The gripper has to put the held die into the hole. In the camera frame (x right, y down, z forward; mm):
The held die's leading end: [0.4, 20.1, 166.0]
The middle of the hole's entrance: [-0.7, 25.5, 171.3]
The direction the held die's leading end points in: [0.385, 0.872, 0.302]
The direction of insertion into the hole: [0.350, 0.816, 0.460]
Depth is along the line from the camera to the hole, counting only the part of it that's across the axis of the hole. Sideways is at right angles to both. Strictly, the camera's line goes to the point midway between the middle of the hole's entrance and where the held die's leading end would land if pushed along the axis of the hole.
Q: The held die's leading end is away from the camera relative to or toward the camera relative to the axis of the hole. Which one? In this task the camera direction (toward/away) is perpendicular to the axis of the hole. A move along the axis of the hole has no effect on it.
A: Toward
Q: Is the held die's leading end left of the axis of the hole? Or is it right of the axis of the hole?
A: Right
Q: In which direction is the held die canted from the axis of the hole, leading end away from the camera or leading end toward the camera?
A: Toward
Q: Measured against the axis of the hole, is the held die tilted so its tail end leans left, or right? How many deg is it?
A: 0 degrees
